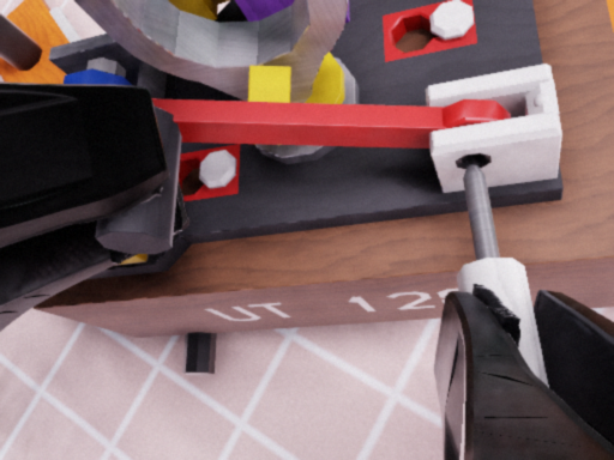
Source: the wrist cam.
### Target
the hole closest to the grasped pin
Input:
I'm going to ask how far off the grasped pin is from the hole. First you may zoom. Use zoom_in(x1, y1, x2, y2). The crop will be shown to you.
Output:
zoom_in(390, 100, 570, 280)
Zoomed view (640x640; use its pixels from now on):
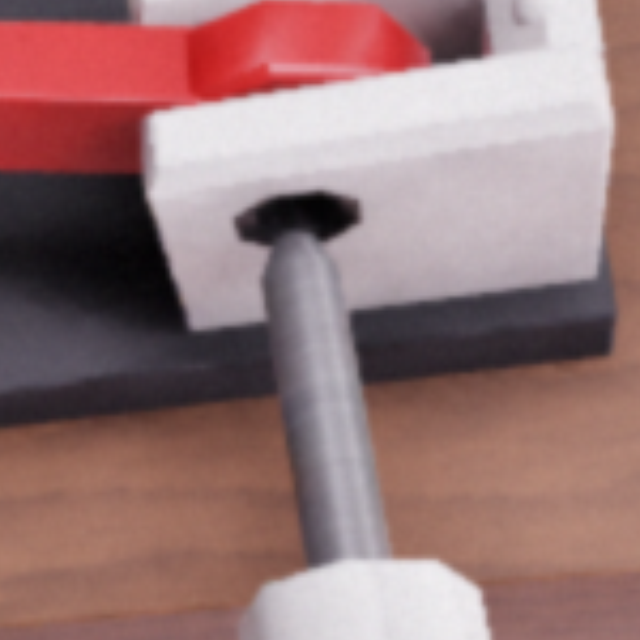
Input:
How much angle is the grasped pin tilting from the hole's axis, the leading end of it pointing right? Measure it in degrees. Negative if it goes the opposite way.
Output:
-3
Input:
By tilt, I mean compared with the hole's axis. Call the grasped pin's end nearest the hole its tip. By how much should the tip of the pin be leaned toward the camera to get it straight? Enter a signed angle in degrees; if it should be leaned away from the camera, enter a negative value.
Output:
6°
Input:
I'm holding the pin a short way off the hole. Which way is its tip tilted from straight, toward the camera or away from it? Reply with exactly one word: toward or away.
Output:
away
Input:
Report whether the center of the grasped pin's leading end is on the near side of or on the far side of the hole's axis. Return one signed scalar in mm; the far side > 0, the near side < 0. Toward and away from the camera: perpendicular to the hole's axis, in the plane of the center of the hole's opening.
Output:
+0.2
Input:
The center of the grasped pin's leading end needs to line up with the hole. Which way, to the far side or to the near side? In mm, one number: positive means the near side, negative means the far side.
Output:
+0.2
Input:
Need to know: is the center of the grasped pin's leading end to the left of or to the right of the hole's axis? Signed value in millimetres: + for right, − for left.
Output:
-0.3
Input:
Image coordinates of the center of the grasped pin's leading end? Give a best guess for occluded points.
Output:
(293, 239)
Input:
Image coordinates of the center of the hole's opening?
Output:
(297, 219)
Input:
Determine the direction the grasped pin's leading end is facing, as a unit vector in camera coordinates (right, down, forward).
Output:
[-0.01, -0.89, 0.46]
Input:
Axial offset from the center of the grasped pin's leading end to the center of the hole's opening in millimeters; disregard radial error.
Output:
1.3 mm
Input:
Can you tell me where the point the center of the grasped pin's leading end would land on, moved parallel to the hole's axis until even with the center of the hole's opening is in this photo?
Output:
(291, 221)
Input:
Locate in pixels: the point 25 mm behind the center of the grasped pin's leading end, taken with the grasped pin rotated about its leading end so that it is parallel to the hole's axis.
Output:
(332, 602)
